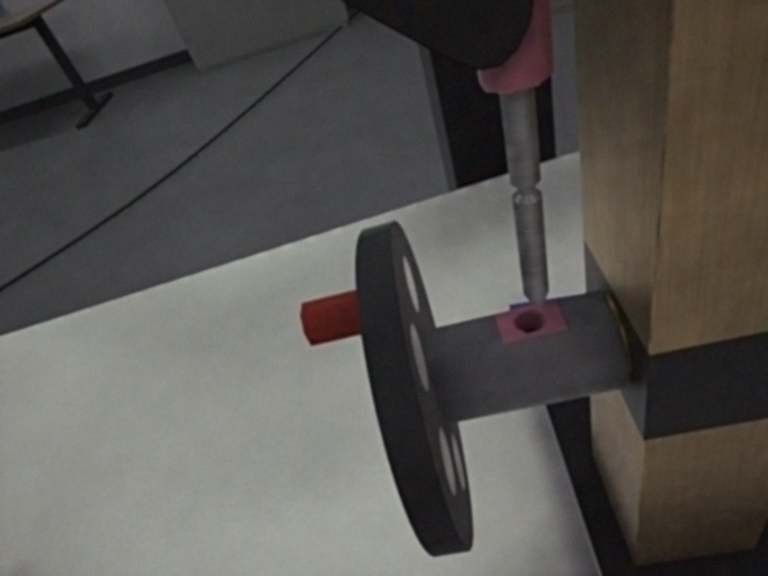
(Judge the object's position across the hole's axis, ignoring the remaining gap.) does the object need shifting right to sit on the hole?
no
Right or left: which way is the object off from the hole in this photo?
It's off to the right.
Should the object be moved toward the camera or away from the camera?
away from the camera
